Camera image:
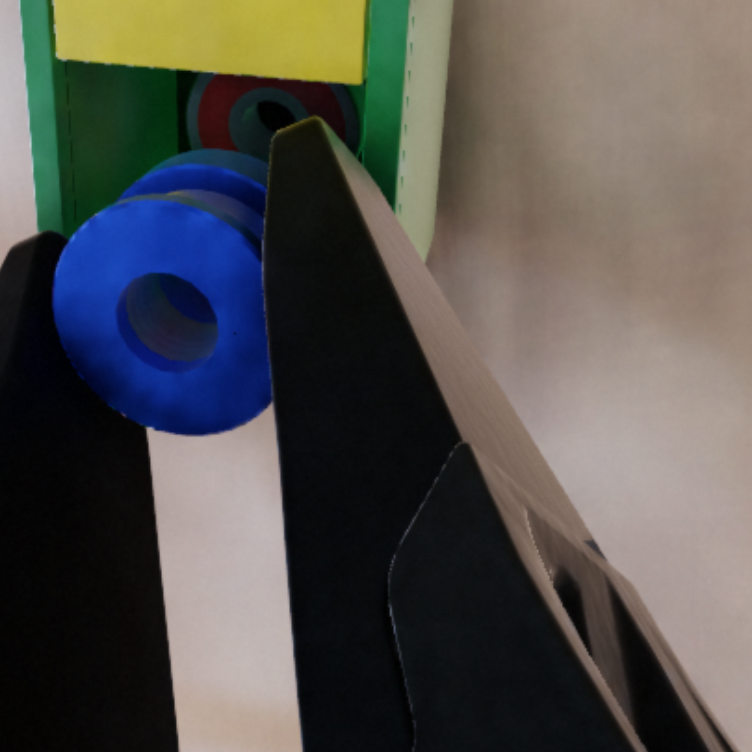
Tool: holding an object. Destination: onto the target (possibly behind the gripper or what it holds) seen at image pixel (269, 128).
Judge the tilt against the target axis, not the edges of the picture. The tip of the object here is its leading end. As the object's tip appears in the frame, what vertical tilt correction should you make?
Tip tilted up
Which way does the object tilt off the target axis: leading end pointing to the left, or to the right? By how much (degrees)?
right, 1.4°
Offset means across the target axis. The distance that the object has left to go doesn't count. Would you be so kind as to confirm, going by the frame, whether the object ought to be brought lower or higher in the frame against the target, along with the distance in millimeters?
Higher, 3.4 mm
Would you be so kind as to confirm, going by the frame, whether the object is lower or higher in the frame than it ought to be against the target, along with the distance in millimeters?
Lower, 3.4 mm
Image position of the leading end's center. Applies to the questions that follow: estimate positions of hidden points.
(223, 256)
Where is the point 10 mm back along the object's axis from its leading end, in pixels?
(184, 302)
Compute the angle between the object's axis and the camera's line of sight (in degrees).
29.1°
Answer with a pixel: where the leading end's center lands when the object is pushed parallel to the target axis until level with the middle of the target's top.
(286, 160)
